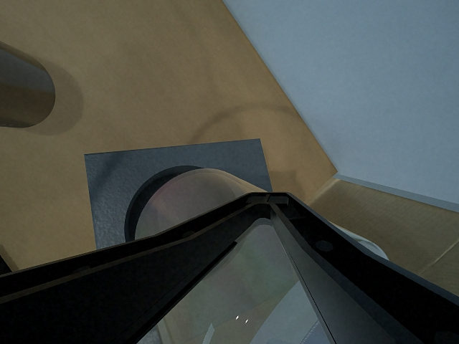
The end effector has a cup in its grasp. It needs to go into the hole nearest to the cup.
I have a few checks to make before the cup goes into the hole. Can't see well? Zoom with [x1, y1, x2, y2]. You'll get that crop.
[70, 84, 330, 344]
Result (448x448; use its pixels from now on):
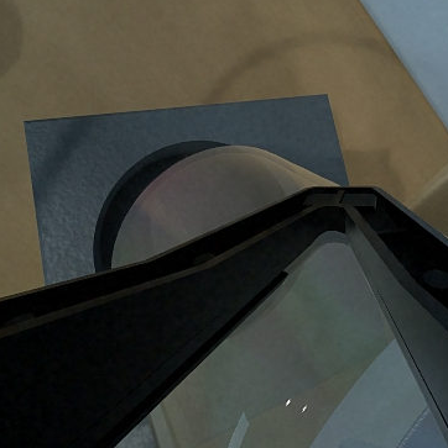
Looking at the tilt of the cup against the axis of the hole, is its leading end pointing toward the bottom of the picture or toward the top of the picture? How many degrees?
up, 22°
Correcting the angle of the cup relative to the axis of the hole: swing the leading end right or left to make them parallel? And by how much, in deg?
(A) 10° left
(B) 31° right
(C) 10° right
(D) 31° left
C
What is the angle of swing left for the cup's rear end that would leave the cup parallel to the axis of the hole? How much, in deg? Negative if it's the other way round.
10
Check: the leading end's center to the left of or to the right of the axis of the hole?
right
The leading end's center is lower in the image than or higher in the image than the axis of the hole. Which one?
lower
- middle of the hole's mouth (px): (205, 236)
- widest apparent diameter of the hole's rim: 210 px
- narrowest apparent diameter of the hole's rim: 196 px
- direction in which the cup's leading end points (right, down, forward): [-0.51, -0.20, 0.84]
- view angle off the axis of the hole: 12°
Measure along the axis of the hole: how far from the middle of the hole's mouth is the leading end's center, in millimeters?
Hard to tell from nearly end-on: about 10 to 24 mm. A side view would help.
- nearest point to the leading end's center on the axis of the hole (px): (216, 238)
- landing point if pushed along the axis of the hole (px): (215, 245)
